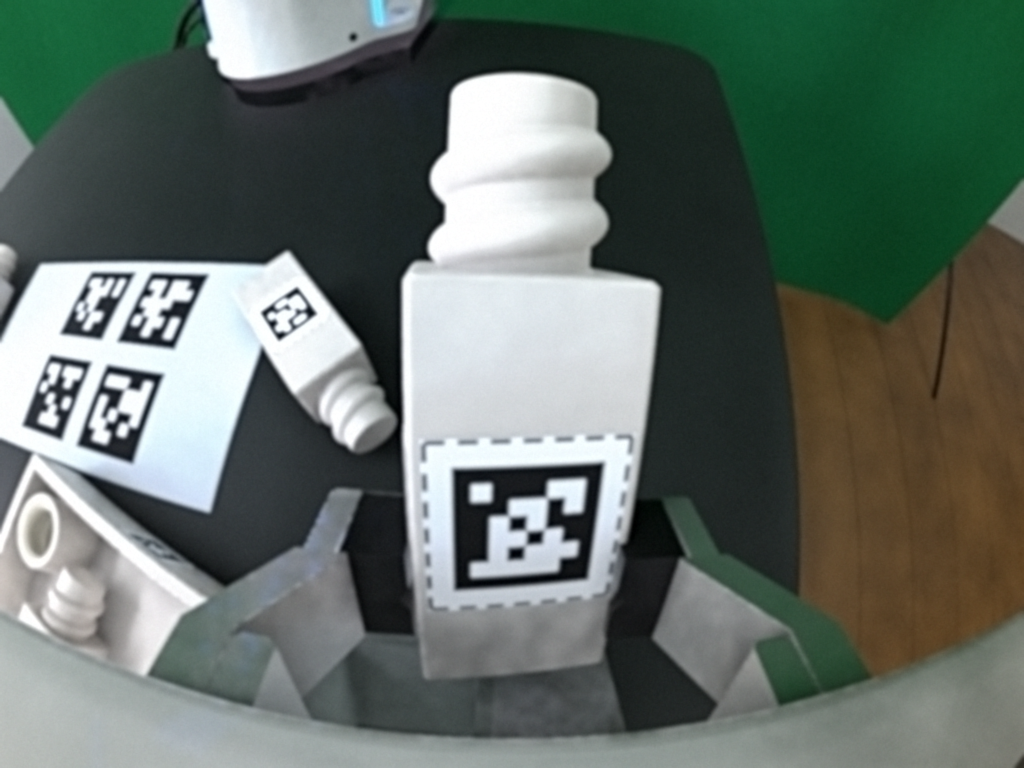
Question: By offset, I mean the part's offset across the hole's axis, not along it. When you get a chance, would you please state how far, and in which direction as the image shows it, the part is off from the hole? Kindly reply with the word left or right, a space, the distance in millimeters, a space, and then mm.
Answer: right 21 mm
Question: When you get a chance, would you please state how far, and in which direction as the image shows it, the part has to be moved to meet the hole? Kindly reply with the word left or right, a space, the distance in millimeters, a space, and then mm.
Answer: left 21 mm
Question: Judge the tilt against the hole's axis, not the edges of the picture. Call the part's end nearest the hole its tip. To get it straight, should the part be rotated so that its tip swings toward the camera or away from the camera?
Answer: Toward the camera
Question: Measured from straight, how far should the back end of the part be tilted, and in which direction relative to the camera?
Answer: 9°, away from the camera
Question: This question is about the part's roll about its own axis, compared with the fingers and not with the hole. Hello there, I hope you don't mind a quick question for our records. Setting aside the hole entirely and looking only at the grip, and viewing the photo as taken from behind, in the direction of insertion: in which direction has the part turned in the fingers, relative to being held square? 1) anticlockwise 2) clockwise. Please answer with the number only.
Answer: 1
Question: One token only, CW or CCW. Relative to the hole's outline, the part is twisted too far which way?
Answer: CCW
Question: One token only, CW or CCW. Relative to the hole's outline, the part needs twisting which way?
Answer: CW
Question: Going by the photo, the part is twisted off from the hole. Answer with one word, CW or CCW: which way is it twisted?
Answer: CCW
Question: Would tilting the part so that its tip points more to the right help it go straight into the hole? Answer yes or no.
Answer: no
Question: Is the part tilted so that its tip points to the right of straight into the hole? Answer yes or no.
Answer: yes
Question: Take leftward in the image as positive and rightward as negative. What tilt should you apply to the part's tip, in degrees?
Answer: 2°
